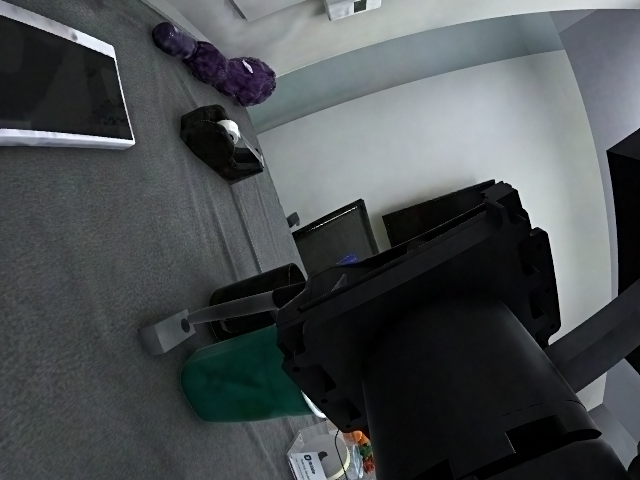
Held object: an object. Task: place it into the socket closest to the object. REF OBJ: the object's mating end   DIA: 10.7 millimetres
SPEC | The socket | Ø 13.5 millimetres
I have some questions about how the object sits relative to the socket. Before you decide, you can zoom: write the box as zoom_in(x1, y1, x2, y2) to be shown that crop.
zoom_in(140, 280, 240, 380)
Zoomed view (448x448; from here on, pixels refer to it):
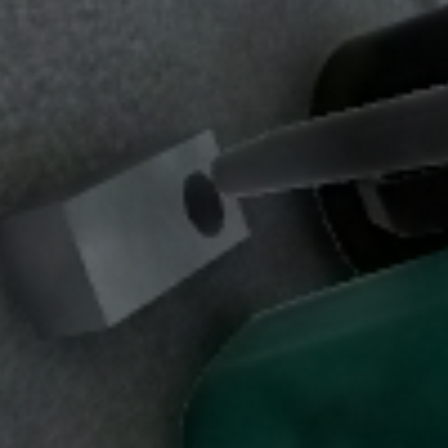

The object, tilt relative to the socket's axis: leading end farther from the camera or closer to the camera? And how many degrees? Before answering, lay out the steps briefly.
If it were straight, the object would be seen about 56° from end-on
It's seen about 35° from end-on
Its back end leans 56 - 35 = 21° closer to the camera, so its leading end points farther from the camera
Answer: farther, 21 degrees

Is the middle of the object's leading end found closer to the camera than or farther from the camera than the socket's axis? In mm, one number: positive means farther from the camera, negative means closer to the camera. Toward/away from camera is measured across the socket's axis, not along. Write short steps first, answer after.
Leading end at [226, 175], socket at [203, 204]
Gap along the axis ≈ 10.3 mm
Pushed straight in, it lands at [186, 185]
Its miss has a component of 11.8 px closer to the camera
Scale that way ≈ 2.82 px/mm
Offset = 11.8 / 2.82 = 4.2 mm
Answer: -4.2

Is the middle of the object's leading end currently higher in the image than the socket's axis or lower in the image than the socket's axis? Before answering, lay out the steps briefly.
Leading end at [226, 175], socket at [203, 204]
Gap along the axis ≈ 10.3 mm
Pushed straight in, it lands at [186, 185]
Its miss has a component of 22.3 px up in the image
Scale that way ≈ 4.99 px/mm
Offset = 22.3 / 4.99 = 4.5 mm
Answer: higher

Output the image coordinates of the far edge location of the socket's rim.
[221, 199]

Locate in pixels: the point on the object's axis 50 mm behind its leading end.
[383, 133]

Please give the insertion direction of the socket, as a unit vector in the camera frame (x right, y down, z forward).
[-0.94, 0.31, 0.16]

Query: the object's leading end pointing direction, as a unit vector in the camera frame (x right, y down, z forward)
[-0.81, 0.31, 0.50]

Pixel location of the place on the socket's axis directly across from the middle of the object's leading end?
[243, 194]

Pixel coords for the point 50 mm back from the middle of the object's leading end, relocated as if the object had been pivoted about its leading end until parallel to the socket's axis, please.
[441, 116]

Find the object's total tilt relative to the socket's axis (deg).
21 degrees
